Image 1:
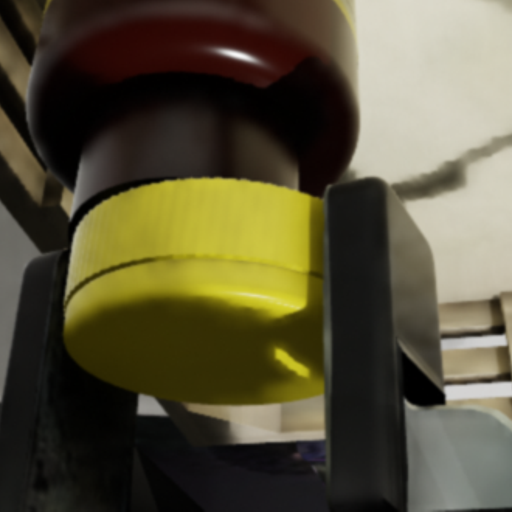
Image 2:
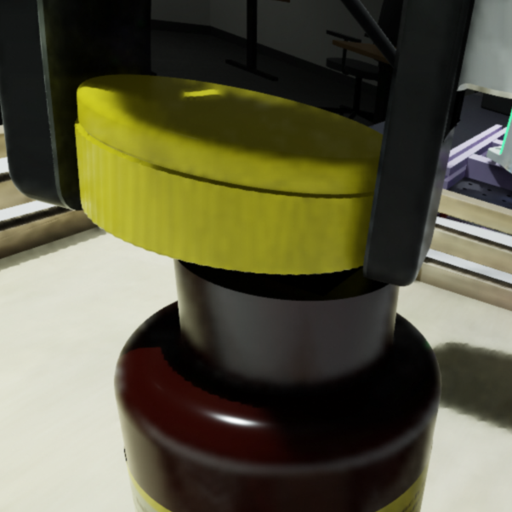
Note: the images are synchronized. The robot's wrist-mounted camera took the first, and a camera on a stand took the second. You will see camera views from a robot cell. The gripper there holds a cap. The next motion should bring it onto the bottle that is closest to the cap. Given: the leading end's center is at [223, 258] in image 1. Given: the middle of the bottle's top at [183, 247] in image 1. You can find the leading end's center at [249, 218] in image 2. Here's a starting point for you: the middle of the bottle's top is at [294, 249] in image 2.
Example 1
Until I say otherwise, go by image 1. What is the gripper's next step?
Tilt the cap's back end 5° toward the camera, pivoting on its leading end. Move the cap 5.6 mm left and 3.3 mm away from the camera. Then push it straight on.
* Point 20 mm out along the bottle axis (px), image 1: [171, 379]
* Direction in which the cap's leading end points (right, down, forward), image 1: [0.04, -0.87, 0.49]
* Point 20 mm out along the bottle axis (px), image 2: [296, 108]
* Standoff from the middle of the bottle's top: 3.3 mm
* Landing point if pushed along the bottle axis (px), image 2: [250, 239]
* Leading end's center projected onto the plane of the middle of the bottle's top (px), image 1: [225, 237]
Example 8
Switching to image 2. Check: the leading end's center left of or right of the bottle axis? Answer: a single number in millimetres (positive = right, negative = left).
-6.1
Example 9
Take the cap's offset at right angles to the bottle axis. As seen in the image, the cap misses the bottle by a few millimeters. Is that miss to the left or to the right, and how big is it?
To the left, 6.1 mm
